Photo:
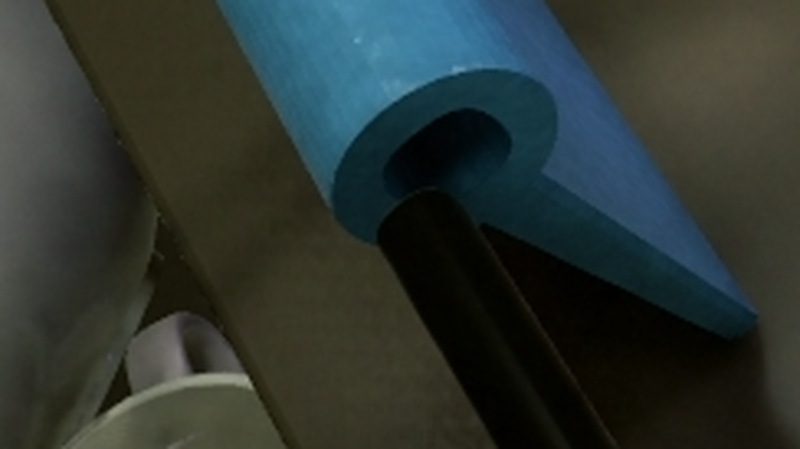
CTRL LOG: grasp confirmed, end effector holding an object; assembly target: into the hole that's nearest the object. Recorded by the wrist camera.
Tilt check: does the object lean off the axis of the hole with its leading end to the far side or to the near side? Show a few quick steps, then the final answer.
If it were straight, the object would be seen about 53° from end-on
It's seen about 50° from end-on
Its back end leans 53 - 50 = 3° to the near side, so its leading end points to the far side
So: far side
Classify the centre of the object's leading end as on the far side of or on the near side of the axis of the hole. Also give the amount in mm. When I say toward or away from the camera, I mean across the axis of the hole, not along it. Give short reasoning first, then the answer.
Leading end at [416, 217], hole at [447, 161]
Gap along the axis ≈ 8.7 mm
Pushed straight in, it lands at [377, 149]
Its miss has a component of 45.3 px to the near side
Scale that way ≈ 6.91 px/mm
Offset = 45.3 / 6.91 = 6.6 mm
So: 6.6 mm to the near side
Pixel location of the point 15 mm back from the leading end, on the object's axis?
[488, 335]
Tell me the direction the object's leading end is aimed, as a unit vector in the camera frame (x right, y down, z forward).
[-0.50, -0.64, 0.59]
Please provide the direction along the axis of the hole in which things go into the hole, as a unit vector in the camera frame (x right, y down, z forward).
[-0.49, -0.68, 0.54]
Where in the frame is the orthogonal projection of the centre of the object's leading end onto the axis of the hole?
[487, 227]
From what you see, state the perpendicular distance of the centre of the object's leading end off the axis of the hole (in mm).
8.2
